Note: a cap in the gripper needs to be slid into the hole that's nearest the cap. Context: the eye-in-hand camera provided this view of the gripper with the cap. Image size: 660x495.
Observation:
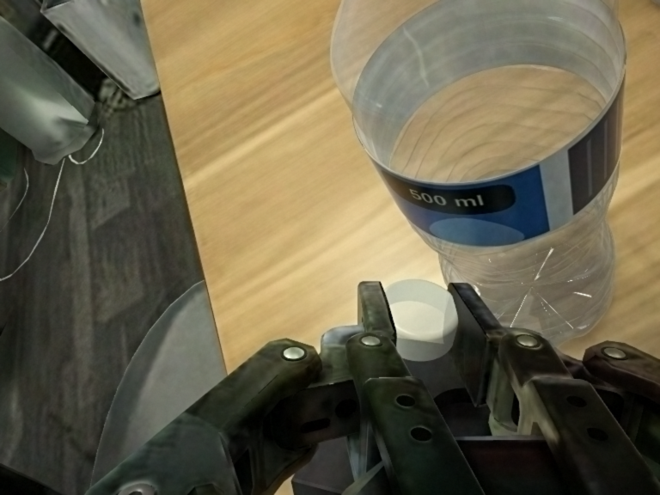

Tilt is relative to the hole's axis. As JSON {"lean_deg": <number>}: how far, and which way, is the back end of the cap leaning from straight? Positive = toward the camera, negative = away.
{"lean_deg": 11.8}
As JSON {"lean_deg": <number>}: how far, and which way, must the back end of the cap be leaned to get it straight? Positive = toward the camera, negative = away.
{"lean_deg": -11.8}
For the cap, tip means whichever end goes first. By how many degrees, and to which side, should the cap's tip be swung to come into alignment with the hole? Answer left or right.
10.0 degrees, right
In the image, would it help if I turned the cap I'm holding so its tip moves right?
Yes
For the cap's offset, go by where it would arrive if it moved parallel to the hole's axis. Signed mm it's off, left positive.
16 mm
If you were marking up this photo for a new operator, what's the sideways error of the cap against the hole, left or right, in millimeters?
Left, 16 mm
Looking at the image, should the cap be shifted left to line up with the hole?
No
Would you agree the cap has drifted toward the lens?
No
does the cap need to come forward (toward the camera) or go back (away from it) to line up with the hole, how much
forward, 2 mm
